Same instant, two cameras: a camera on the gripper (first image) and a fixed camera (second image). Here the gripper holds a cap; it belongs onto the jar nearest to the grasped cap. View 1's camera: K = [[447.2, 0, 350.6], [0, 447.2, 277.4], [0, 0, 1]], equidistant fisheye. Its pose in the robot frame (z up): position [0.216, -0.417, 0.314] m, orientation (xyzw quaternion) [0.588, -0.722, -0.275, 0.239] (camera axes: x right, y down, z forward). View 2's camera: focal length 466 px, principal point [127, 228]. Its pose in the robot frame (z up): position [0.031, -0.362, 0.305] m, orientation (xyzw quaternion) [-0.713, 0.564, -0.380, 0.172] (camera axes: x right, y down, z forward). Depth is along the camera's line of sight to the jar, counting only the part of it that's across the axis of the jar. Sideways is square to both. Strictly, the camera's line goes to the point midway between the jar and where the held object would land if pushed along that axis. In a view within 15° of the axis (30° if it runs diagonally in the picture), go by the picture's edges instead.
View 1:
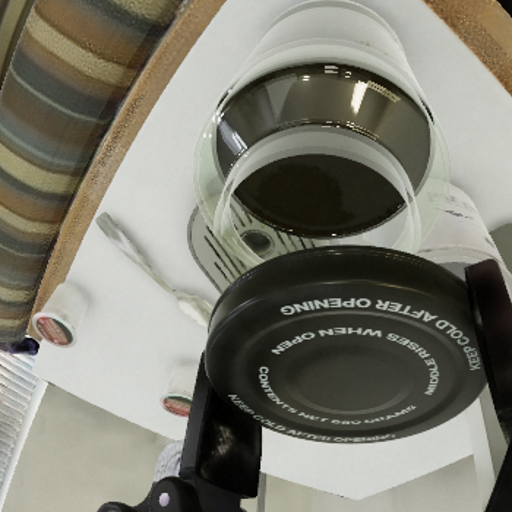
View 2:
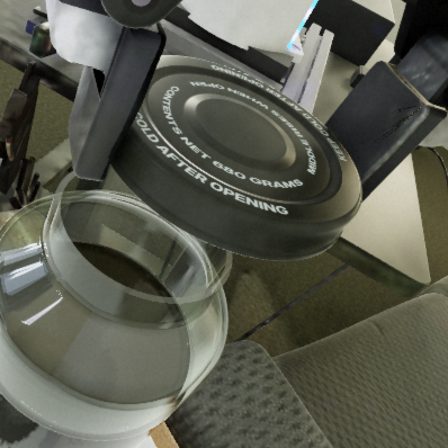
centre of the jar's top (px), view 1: [316, 241]
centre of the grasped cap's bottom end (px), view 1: [349, 351]
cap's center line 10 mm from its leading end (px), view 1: [348, 387]
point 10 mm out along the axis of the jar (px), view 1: [315, 264]
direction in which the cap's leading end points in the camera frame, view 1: [0.00, -0.70, 0.71]
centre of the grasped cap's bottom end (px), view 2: [223, 158]
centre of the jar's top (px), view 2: [147, 223]
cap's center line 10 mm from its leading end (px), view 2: [242, 126]
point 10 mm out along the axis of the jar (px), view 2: [159, 201]
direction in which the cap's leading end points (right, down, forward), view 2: [-0.32, 0.66, 0.68]
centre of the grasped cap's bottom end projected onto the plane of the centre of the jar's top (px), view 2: [167, 247]
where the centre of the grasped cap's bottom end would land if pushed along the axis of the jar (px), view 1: [346, 256]

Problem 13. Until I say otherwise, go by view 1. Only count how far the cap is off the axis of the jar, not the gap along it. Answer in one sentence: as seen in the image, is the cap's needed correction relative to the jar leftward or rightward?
Its needed correction is leftward.

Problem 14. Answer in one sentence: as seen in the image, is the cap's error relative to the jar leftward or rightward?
Its error is rightward.

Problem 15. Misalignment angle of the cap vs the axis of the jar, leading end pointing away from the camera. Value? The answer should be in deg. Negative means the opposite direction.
-2

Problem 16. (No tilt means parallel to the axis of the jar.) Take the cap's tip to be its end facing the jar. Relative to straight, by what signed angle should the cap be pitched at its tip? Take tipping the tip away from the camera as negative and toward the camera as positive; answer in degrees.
-2°

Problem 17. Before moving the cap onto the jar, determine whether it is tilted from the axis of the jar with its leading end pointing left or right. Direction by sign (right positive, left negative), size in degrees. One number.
1

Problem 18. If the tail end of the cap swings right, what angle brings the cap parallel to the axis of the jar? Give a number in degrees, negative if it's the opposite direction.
1

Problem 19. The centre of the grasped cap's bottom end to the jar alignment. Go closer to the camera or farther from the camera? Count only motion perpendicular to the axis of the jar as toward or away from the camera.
closer

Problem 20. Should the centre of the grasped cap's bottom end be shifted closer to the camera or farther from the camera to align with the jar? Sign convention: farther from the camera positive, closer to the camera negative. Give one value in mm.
-5.5

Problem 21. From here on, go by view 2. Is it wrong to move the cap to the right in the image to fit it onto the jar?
Yes
